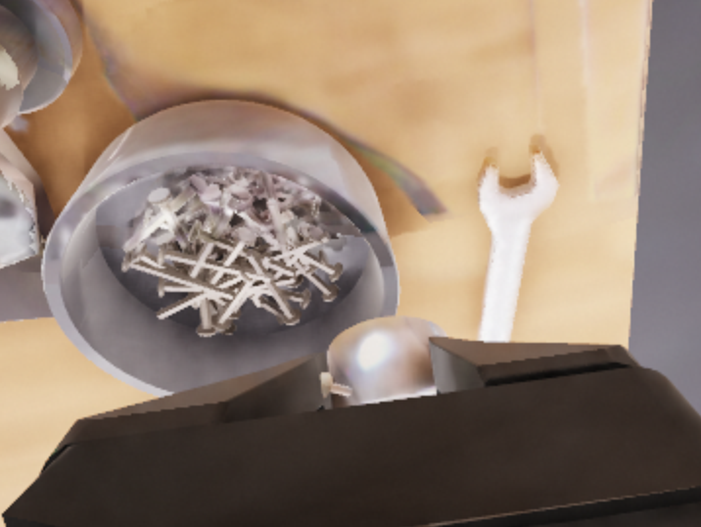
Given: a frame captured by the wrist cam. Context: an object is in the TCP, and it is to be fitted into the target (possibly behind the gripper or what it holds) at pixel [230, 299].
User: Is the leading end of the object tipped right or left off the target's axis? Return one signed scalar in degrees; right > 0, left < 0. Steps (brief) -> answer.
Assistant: Leading end at (388, 350)
10 mm back along its center line: (392, 388)
If it were straight, that would be at (391, 382)
The difference has a component of 1.4 px right
At about 4.41 px/mm, that's 1.4 / 4.41 = 0.3 mm
Its back end leans asin(0.3 / 10) = 2° that way, so its leading end points left
So: -2
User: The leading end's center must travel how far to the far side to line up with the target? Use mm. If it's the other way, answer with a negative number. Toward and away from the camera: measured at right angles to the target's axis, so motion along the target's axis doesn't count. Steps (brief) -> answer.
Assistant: Leading end at (388, 350), target at (230, 299)
Gap along the axis ≈ 6.7 mm
Pushed straight in, it lands at (386, 330)
Its miss has a component of 30.2 px to the far side
Scale that way ≈ 3.1 px/mm
Offset = 30.2 / 3.1 = 9.7 mm
So: -9.7
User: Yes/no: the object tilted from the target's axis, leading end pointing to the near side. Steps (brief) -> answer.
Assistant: If it were straight, the object would be seen about 47° from end-on
It's seen about 59° from end-on
Its back end leans 59 - 47 = 12° to the far side, so its leading end points to the near side
So: Yes
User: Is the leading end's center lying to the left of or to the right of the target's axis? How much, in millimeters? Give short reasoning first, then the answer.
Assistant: Leading end at (388, 350), target at (230, 299)
Gap along the axis ≈ 6.7 mm
Pushed straight in, it lands at (386, 330)
Its miss has a component of 155.8 px right
Scale that way ≈ 4.36 px/mm
Offset = 155.8 / 4.36 = 35.7 mm
So: 35.7 mm right
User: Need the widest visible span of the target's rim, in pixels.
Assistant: 322
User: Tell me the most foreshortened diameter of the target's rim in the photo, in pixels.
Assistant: 231
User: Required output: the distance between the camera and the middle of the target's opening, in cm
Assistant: 16.5 cm
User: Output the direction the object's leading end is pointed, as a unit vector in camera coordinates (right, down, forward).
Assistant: [-0.13, -0.79, 0.59]
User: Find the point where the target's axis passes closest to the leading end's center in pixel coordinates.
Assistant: (227, 320)
